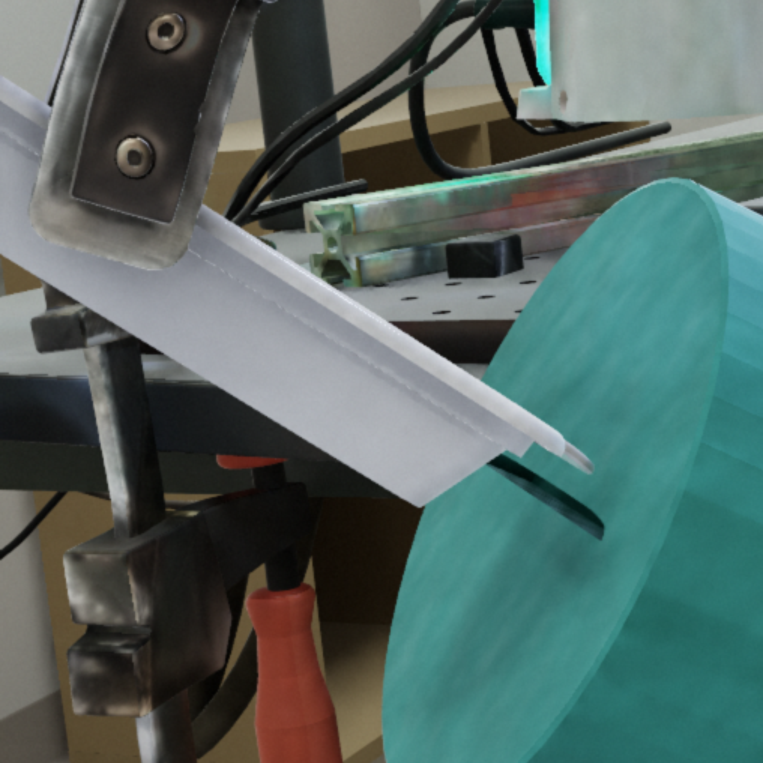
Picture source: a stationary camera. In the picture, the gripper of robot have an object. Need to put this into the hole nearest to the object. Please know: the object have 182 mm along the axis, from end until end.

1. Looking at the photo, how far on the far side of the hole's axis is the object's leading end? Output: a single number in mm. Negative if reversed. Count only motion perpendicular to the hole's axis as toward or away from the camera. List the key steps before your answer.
Leading end at (556,448), hole at (538,487)
Gap along the axis ≈ 6.0 mm
Pushed straight in, it lands at (586,462)
Its miss has a component of 34.3 px to the near side
Scale that way ≈ 1.96 px/mm
Offset = 34.3 / 1.96 = 17.5 mm
So: -17.5
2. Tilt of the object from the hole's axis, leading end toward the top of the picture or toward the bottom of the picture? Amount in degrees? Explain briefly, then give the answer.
Leading end at (556,448)
50 mm back along its center line: (311,294)
If it were straight, that would be at (291,332)
The difference has a component of 43.4 px toward the top of the picture
At about 6.14 px/mm, that's 43.4 / 6.14 = 7.1 mm
Its tail end leans asin(7.1 / 50) = 8° that way, so its leading end points toward the bottom of the picture
So: 8° down
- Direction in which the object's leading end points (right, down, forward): [0.79, 0.52, 0.32]
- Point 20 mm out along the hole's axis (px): (439,444)
